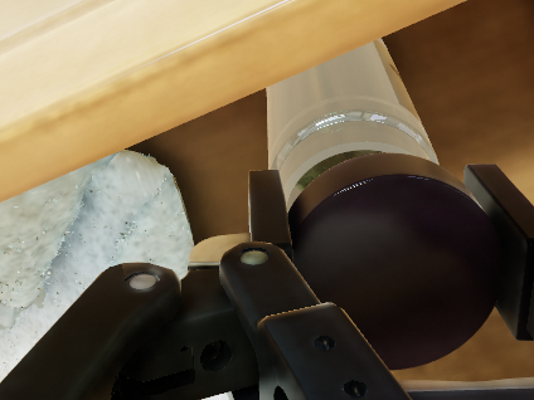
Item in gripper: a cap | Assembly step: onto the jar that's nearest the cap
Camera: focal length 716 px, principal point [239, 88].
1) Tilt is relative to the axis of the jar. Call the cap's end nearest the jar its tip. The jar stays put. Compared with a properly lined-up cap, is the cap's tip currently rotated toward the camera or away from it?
The tip is rotated 6.5° away from the camera.

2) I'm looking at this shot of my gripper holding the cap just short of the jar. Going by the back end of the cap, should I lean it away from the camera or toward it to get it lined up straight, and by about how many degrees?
Away from the camera, 6.5°

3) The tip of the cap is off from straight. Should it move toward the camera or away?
toward

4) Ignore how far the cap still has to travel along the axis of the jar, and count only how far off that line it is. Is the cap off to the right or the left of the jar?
It's off to the right.

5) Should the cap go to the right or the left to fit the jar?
It should go to the left.

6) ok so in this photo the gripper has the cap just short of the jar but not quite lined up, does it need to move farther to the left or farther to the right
farther to the left

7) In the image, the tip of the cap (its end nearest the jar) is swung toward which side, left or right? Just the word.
left

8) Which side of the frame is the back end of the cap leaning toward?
Right

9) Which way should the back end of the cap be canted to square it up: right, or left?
It should be canted left.

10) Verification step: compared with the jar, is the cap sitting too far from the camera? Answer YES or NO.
YES

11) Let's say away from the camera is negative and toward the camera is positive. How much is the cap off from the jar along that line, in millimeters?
-1.6 mm
